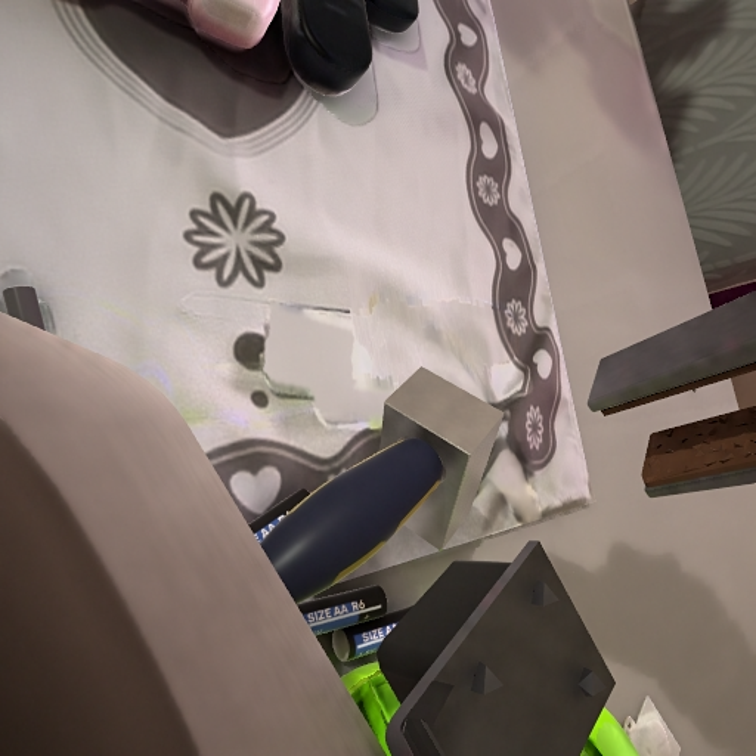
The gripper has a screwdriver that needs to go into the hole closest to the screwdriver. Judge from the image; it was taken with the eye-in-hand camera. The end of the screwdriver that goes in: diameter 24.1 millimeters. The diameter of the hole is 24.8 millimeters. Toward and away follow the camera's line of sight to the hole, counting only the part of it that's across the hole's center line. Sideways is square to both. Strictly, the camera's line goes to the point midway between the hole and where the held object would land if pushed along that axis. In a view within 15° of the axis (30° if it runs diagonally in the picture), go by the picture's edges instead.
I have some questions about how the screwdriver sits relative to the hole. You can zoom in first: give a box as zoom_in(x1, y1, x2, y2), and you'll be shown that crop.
zoom_in(180, 330, 470, 620)
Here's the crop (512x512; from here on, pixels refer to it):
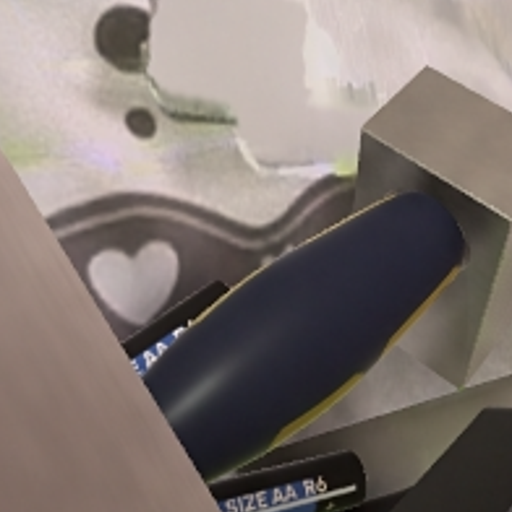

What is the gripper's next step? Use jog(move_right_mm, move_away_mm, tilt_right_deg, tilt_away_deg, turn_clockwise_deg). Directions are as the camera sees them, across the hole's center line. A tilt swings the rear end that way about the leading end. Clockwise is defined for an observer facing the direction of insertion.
jog(-1.0, 9.6, 9, 2, 0)
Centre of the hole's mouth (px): (424,231)
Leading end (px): (435,226)
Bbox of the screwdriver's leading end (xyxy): [401, 187, 470, 265]
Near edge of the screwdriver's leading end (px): (452,207)
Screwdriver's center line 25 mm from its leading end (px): (356,288)
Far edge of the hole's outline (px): (406,251)
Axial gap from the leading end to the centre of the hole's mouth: 3.3 mm
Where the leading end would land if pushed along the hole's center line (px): (443,217)
